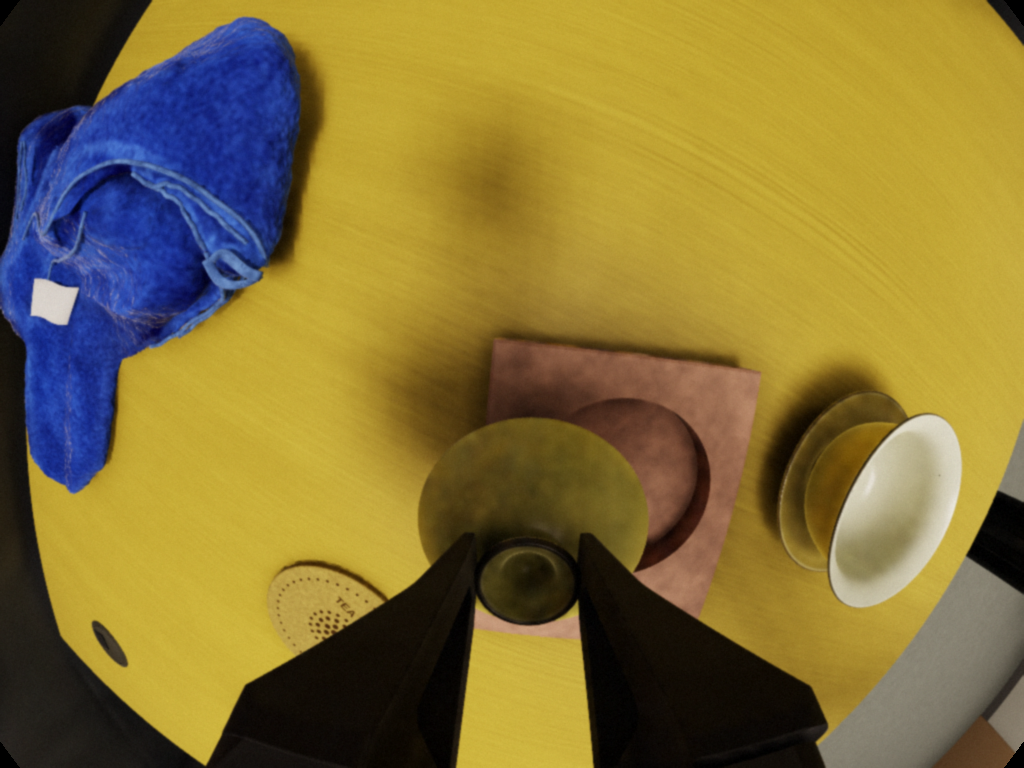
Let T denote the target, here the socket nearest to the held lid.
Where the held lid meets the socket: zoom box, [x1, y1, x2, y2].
[310, 238, 840, 768]
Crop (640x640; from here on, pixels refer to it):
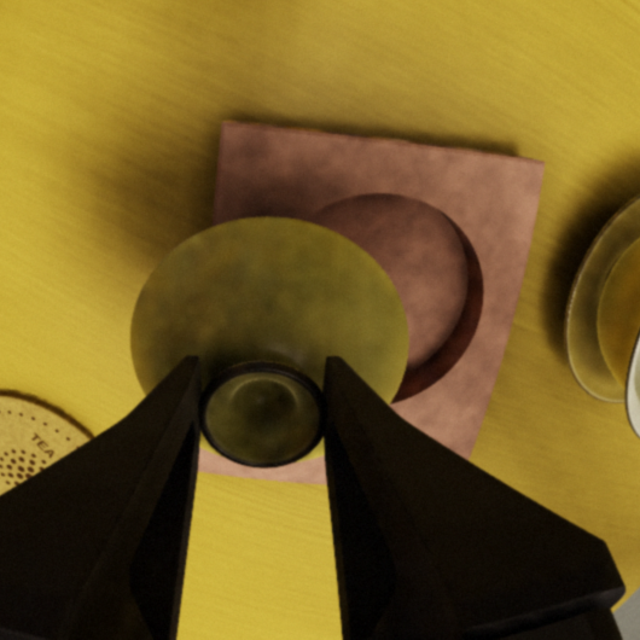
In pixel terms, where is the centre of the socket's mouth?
(373, 309)
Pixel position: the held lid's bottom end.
(268, 352)
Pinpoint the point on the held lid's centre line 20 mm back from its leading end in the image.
(265, 390)
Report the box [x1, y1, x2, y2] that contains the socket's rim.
[256, 193, 483, 407]
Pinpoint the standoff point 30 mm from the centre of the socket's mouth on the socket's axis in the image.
(390, 349)
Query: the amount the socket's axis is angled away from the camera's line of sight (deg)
24.7
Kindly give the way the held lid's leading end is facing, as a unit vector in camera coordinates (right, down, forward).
[0.08, -0.13, 0.99]
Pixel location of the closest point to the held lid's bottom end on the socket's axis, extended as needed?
(394, 357)
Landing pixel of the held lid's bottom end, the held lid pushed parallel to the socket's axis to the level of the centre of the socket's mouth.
(271, 305)
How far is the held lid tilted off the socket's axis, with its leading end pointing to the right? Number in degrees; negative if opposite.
+0.6
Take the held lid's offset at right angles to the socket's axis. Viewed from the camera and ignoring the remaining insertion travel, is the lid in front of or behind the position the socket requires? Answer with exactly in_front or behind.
in_front
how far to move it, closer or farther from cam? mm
farther, 9.2 mm
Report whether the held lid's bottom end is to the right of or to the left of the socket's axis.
left
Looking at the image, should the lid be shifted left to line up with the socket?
No
